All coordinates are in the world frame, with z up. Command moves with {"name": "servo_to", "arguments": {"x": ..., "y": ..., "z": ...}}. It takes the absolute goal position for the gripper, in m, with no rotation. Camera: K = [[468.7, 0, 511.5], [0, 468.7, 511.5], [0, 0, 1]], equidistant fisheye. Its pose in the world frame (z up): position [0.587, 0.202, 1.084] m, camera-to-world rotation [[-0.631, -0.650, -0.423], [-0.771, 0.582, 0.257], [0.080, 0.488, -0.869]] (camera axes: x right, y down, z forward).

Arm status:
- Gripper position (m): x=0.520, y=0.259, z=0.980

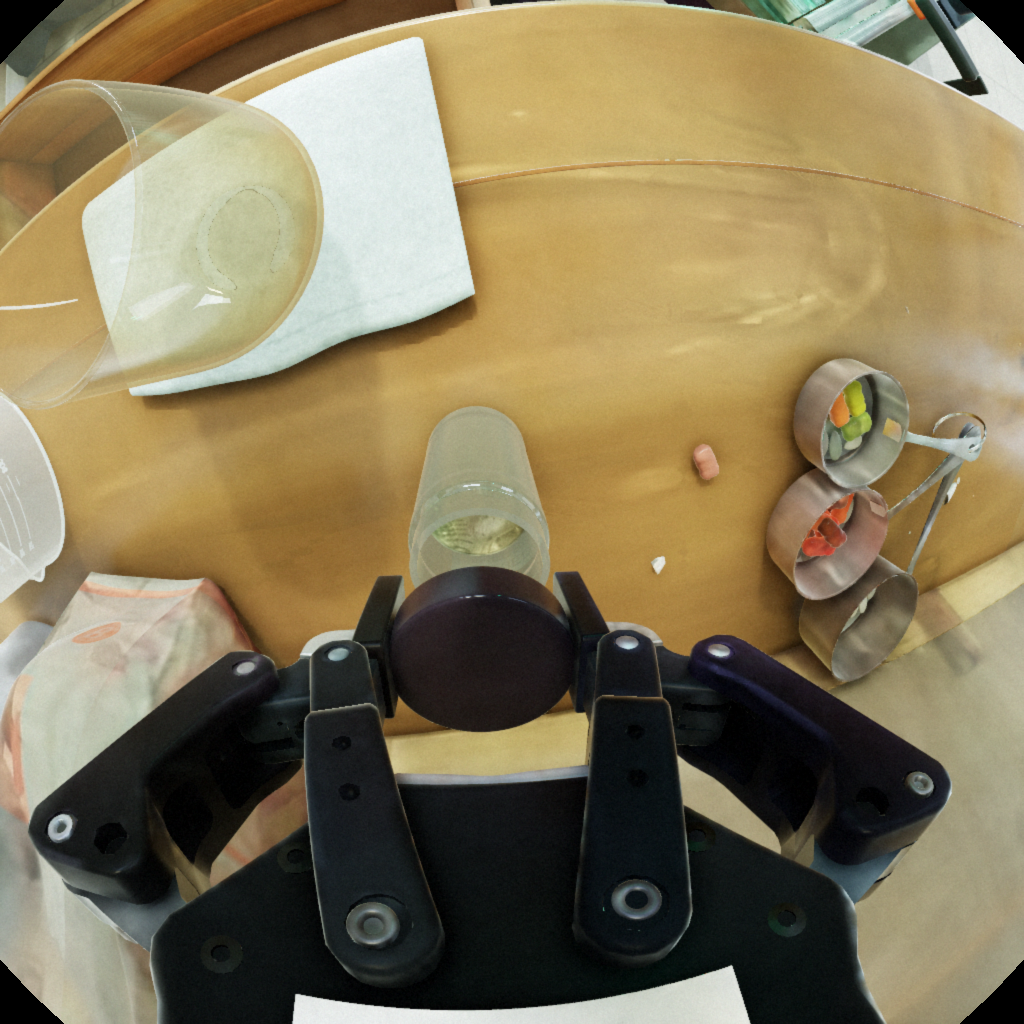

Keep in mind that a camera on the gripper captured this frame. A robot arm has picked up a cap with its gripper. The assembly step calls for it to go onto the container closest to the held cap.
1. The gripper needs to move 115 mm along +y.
{"name": "servo_to", "arguments": {"x": 0.520, "y": 0.374, "z": 0.980}}

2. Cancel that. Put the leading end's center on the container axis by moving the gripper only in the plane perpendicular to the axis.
{"name": "servo_to", "arguments": {"x": 0.526, "y": 0.254, "z": 0.980}}
